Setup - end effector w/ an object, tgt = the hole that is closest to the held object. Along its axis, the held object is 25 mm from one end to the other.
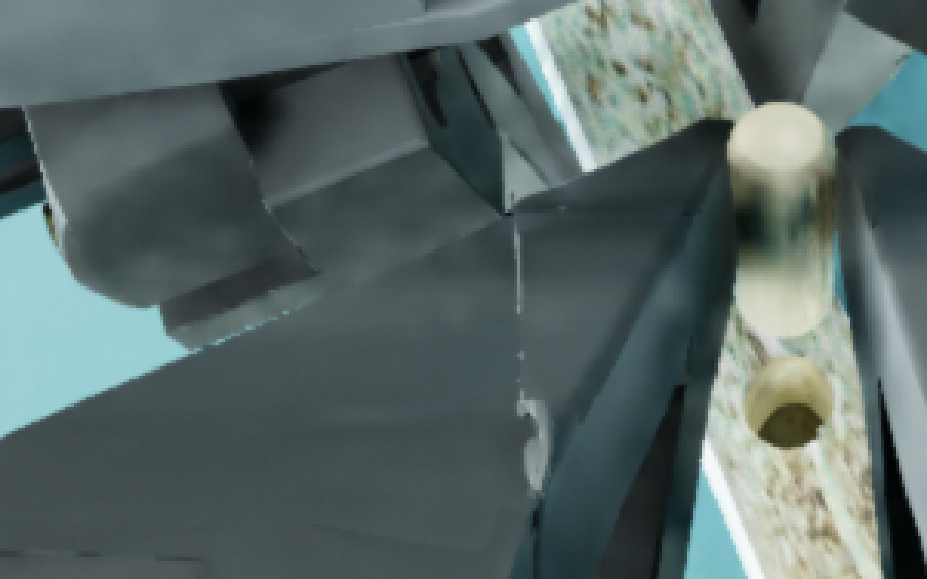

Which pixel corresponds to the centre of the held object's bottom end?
(783, 305)

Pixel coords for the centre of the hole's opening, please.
(789, 401)

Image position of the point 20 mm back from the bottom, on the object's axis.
(781, 169)

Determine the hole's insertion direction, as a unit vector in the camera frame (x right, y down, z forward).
[0.01, 0.35, 0.94]

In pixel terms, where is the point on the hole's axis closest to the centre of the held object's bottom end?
(784, 356)

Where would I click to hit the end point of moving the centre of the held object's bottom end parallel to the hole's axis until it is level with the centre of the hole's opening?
(788, 354)

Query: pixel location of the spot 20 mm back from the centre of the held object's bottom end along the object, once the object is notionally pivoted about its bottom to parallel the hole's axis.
(776, 229)

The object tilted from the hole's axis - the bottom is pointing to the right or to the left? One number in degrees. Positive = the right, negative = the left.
-1

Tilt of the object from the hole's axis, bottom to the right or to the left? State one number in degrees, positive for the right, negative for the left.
-1

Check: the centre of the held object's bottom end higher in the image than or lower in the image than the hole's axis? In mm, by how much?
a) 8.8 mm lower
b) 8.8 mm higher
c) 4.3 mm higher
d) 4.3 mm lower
c

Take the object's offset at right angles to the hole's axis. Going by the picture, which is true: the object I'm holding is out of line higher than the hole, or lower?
higher

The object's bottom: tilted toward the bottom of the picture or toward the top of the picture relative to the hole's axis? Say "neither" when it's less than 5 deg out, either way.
down

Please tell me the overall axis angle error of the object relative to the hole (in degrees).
14 deg
